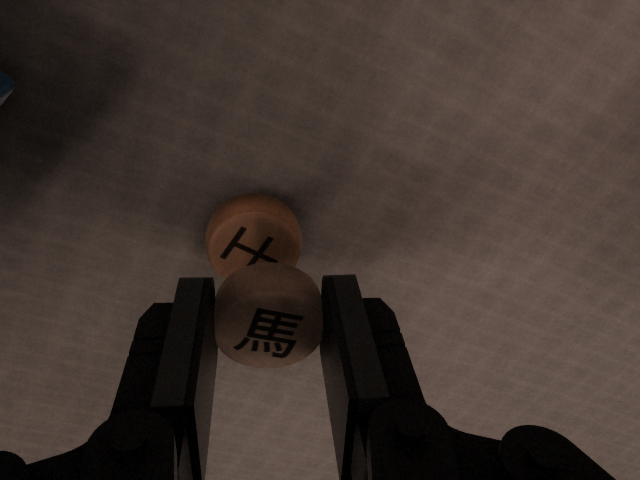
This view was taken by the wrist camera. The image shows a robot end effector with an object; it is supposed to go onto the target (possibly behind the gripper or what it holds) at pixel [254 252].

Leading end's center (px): [268, 300]
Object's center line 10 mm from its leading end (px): [269, 332]
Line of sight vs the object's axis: 44°
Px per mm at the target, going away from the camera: 3.1
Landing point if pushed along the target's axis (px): [266, 250]
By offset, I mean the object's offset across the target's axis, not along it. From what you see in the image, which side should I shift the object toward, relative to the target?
The left
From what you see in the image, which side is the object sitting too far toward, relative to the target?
The right
